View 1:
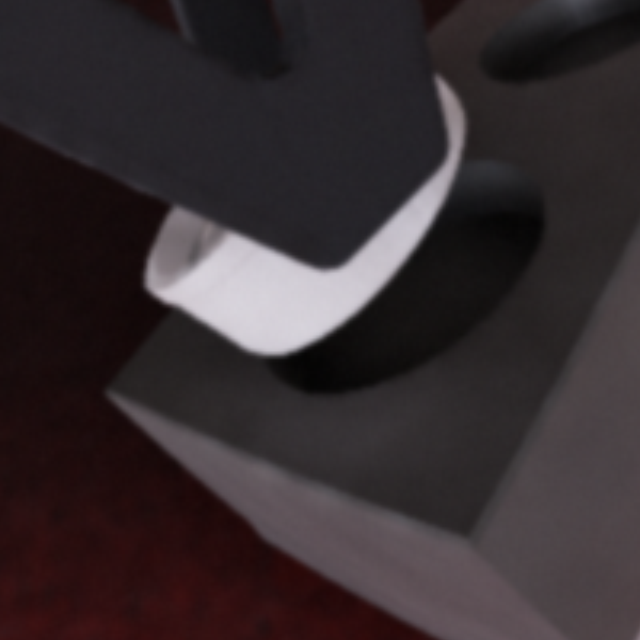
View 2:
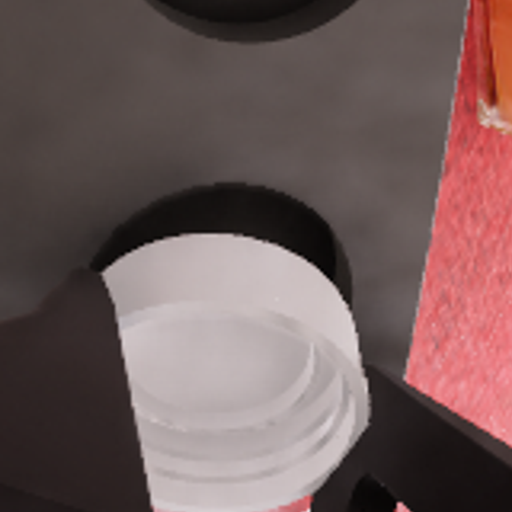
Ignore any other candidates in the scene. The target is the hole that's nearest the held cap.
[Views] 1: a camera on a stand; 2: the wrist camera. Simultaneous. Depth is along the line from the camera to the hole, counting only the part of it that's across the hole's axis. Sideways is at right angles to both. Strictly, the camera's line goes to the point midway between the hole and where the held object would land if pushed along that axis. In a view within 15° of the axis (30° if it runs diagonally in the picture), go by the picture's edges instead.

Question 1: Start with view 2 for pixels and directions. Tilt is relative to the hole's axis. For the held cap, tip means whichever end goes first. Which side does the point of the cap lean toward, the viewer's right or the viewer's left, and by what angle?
The viewer's right, 14°
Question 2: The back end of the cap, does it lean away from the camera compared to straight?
Yes
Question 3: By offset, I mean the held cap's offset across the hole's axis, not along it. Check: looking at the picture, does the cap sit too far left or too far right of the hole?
Too far left
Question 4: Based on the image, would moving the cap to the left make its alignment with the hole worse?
Yes
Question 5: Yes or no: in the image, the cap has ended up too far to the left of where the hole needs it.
Yes
